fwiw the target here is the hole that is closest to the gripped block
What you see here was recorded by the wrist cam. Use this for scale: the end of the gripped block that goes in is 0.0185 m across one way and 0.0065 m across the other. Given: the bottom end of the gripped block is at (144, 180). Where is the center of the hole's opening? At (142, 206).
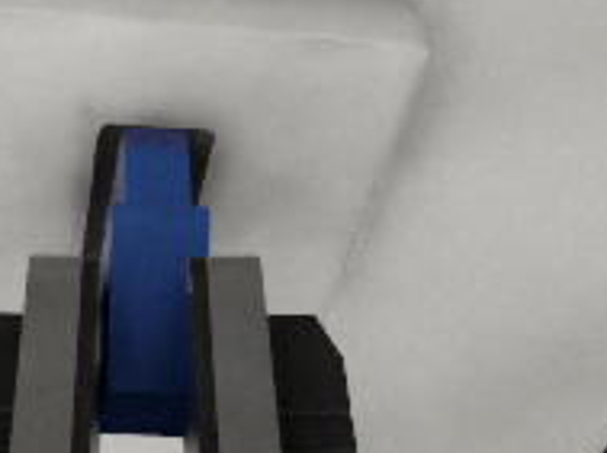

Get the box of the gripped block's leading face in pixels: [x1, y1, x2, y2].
[105, 127, 187, 228]
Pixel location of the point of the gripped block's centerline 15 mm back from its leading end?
(146, 306)
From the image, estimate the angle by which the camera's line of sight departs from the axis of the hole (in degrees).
47
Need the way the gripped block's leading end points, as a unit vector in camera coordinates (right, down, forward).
[0.02, -0.83, 0.56]
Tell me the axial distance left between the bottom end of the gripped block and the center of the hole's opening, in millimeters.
1.7
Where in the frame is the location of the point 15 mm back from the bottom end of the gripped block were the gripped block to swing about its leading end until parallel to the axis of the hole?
(147, 291)
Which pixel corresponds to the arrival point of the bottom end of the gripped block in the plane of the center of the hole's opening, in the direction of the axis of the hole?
(143, 169)
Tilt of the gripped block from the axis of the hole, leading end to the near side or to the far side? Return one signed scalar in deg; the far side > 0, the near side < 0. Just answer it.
-10
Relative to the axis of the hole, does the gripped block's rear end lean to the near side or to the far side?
far side
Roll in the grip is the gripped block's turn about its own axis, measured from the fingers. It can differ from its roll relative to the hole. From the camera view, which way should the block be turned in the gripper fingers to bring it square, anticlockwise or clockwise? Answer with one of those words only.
anticlockwise
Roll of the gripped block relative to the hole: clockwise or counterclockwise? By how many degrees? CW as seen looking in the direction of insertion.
1° counterclockwise
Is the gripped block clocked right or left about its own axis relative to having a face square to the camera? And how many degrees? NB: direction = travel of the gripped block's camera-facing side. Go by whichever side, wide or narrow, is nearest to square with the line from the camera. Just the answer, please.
8° right
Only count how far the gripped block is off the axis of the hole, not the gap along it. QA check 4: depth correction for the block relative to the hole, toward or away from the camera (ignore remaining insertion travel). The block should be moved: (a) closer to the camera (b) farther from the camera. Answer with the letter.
b
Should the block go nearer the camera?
No
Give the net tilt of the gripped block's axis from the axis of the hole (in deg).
10
